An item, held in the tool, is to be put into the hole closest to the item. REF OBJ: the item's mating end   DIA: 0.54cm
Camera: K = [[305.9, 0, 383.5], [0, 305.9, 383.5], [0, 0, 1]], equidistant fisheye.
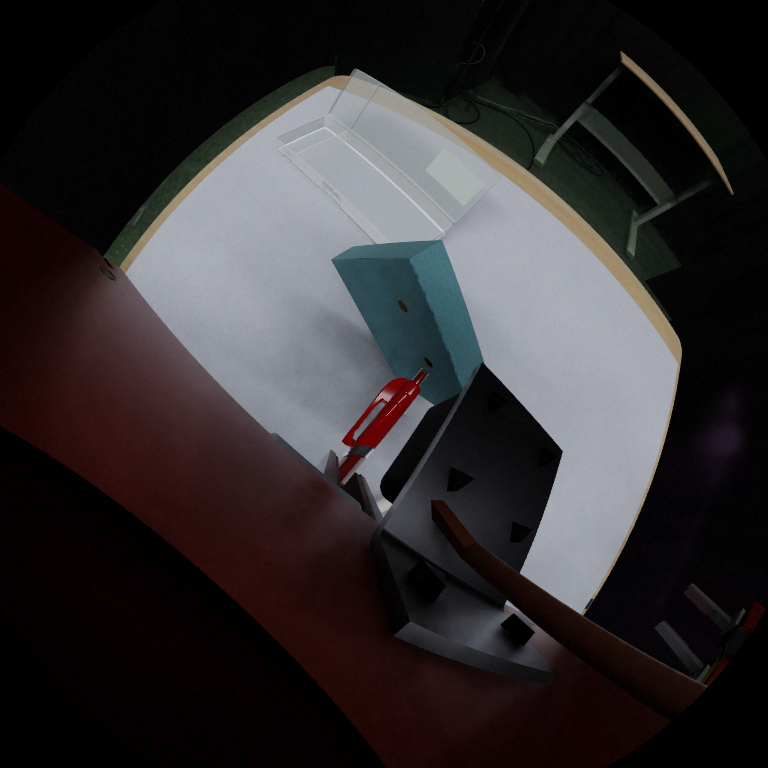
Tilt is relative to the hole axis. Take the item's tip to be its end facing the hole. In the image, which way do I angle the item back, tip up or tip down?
Tip down

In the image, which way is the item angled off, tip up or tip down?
Tip up

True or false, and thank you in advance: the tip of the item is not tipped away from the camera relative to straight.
False

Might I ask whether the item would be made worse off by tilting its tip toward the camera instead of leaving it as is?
No

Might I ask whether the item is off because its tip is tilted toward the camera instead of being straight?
No

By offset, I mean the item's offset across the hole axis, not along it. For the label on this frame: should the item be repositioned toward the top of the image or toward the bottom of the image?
Top
